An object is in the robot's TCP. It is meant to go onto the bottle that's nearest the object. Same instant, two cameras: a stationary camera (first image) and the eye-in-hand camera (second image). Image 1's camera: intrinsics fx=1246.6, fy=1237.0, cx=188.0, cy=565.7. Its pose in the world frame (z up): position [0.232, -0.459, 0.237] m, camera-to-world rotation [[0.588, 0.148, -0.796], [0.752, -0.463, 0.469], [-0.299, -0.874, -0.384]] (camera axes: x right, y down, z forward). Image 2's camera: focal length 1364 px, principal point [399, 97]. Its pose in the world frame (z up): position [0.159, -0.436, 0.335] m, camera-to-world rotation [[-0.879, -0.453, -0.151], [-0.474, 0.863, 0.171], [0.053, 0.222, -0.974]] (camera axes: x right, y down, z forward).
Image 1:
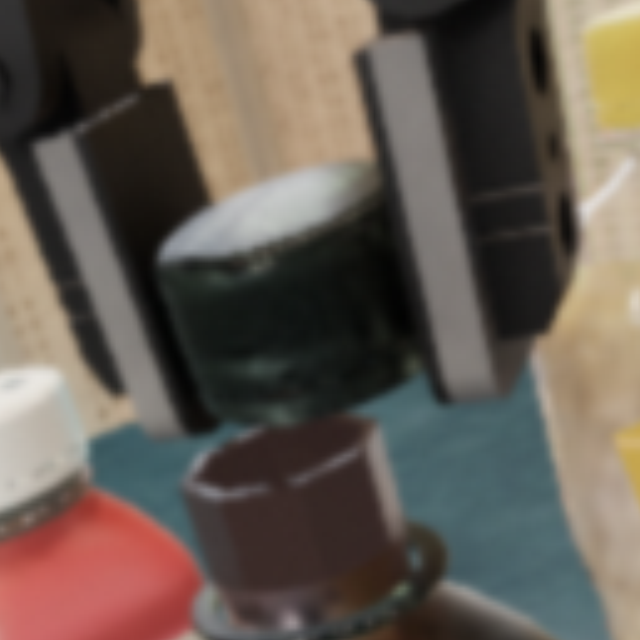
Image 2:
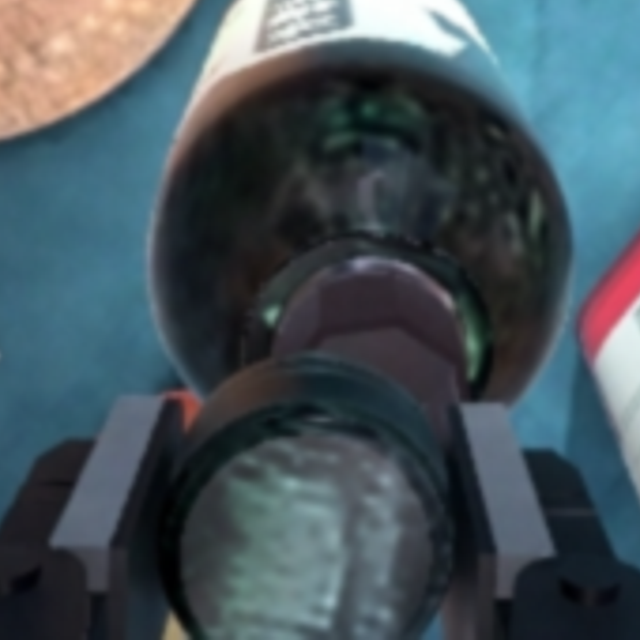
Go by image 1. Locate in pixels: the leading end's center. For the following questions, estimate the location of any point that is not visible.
[327, 363]
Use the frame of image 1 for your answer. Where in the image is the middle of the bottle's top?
[277, 452]
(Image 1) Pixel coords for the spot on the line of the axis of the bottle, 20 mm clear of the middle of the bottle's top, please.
[228, 287]
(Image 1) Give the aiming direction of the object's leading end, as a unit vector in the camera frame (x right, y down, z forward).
[0.34, 0.81, 0.48]
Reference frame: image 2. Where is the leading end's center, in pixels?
[309, 481]
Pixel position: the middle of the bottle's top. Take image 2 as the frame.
[373, 411]
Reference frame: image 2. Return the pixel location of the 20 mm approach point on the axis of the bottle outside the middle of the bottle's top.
[380, 500]
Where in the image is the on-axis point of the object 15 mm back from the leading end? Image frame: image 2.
[307, 539]
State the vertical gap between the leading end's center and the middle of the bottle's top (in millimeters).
8 mm
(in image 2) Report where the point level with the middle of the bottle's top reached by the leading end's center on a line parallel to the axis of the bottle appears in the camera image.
[310, 445]
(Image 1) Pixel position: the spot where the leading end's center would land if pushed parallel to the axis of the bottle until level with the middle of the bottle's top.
[346, 430]
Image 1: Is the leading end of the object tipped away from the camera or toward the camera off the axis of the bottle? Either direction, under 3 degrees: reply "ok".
Away
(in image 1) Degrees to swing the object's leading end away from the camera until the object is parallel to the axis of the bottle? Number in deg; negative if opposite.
-6
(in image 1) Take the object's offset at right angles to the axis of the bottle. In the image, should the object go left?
Yes
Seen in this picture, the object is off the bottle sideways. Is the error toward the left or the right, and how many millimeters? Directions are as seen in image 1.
Toward the right, 8 mm
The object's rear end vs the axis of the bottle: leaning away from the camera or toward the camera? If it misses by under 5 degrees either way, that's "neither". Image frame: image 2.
Toward
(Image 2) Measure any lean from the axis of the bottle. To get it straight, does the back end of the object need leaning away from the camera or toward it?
Away from the camera
